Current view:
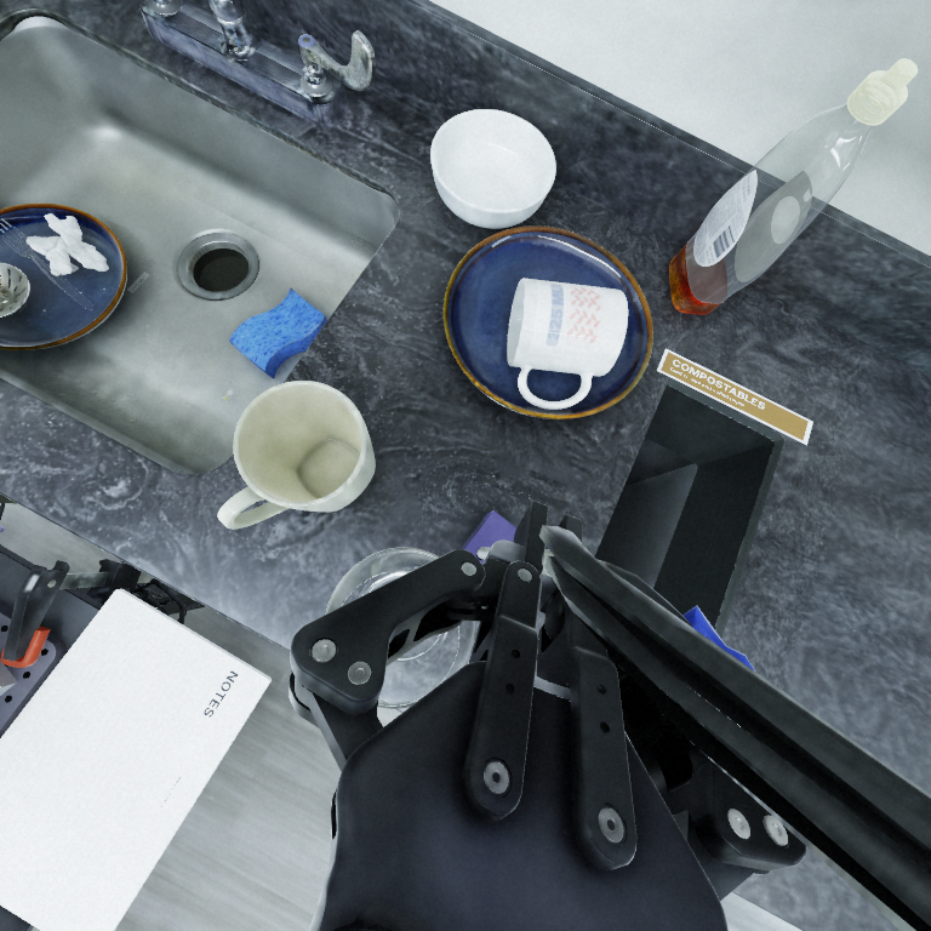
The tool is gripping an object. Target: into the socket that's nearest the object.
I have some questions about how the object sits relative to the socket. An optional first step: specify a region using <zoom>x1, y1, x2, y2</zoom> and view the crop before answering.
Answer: <zoom>420, 500, 550, 630</zoom>
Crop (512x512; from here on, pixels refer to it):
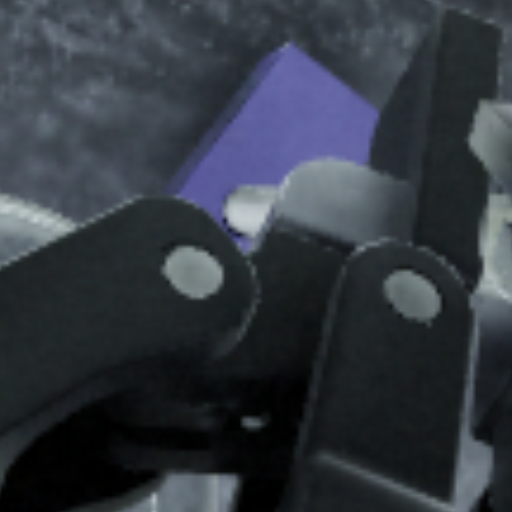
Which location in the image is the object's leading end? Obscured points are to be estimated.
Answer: (247, 210)
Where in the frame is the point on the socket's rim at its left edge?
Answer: (222, 213)
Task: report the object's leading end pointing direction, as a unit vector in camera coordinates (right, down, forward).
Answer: [-0.08, 0.20, 0.98]
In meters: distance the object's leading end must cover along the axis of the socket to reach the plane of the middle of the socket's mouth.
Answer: Can't tell exactly from nearly end-on: probably 0.0000 to 0.0140 m. A side view would settle it.
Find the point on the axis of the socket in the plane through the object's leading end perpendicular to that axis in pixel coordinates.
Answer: (249, 213)
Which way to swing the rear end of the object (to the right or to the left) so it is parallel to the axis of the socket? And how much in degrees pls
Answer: right, 1°
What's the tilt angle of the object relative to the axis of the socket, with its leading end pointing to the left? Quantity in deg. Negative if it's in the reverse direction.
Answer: -1
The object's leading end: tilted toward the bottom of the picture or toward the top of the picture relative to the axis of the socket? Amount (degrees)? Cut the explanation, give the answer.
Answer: up, 1°
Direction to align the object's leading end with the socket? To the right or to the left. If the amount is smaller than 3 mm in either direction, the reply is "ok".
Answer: ok
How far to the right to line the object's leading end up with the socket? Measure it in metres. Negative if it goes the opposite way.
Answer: 0.0003
